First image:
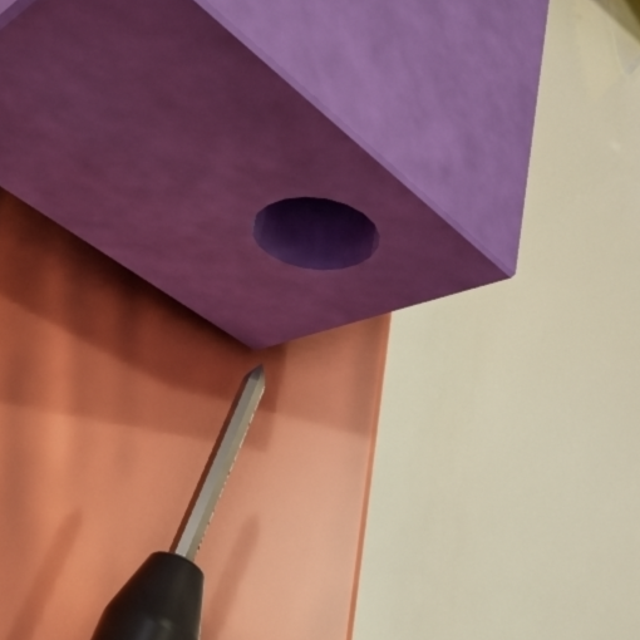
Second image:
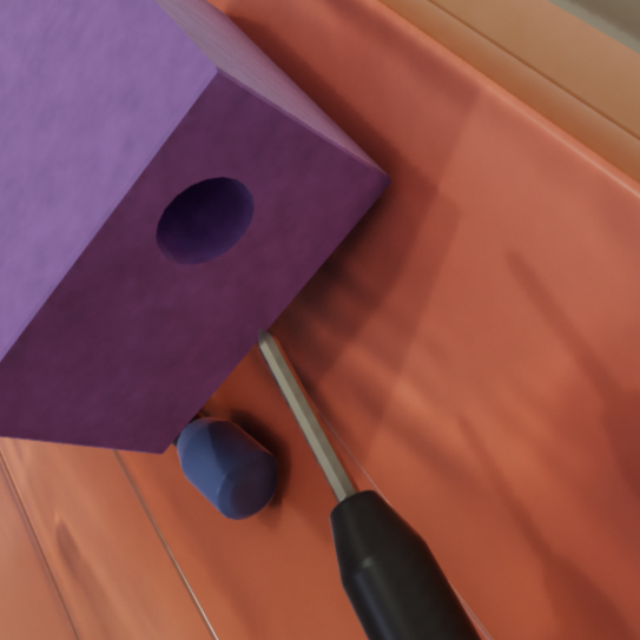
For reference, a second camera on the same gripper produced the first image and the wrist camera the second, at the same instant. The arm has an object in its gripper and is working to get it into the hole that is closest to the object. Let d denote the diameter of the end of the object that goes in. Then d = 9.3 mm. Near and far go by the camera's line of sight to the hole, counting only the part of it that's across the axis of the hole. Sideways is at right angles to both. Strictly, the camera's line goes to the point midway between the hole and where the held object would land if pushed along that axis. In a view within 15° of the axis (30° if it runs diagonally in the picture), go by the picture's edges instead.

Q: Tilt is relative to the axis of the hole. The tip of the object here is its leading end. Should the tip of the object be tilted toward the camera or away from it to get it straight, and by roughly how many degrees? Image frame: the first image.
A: Toward the camera, 4°
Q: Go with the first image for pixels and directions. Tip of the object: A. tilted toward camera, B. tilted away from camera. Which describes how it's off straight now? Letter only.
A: B
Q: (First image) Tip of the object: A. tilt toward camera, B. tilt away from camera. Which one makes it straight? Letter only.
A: A
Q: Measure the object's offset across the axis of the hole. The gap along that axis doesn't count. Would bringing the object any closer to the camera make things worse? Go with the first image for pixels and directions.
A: Yes
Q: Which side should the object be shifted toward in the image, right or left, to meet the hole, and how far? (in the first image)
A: Right, 2.7 mm
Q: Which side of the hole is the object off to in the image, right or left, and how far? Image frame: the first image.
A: Left, 2.7 mm
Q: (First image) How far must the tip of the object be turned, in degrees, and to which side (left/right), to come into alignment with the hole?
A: 10 degrees, left
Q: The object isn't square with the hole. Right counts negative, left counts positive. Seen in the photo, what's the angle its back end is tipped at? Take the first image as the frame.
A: 10°
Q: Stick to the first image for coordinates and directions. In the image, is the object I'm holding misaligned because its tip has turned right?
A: Yes
